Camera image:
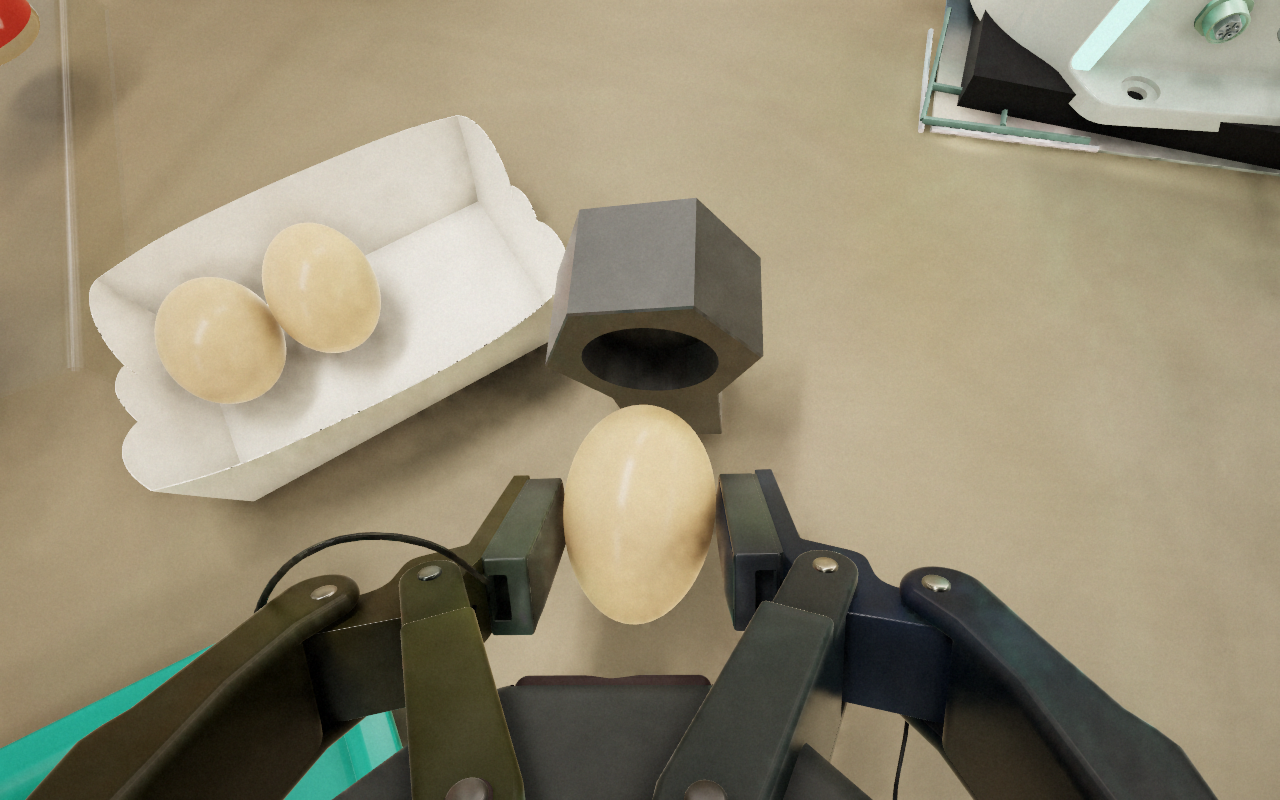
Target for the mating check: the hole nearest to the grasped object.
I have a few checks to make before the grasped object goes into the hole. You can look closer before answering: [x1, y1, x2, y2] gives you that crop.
[450, 250, 880, 680]
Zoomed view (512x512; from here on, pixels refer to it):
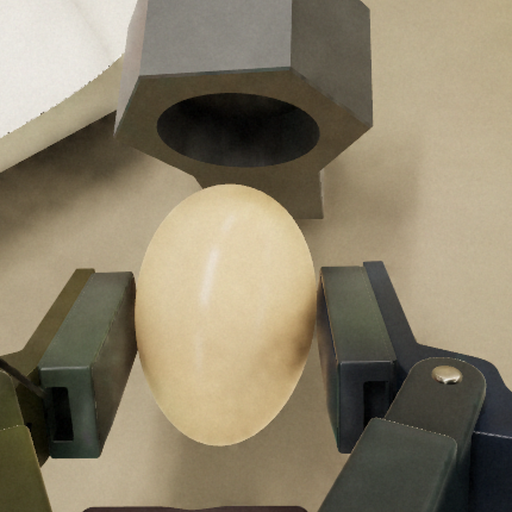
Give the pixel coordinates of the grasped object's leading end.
(235,186)
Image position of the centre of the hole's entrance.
(237,134)
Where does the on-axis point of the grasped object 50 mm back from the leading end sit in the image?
(218,399)
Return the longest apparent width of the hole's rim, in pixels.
163 px
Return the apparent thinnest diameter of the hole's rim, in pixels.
74 px
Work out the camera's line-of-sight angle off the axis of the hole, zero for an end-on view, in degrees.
63°
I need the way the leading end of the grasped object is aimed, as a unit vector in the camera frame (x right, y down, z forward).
[0.08, -0.96, 0.26]
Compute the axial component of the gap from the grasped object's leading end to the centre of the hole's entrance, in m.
0.0142 m
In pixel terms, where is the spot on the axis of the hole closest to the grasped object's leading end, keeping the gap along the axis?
(235,185)
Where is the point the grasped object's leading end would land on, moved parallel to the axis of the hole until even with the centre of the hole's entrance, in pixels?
(238,134)
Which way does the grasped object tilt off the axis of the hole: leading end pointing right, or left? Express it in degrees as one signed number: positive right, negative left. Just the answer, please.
+1
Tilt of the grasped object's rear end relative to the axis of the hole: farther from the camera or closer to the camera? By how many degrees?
farther, 8°
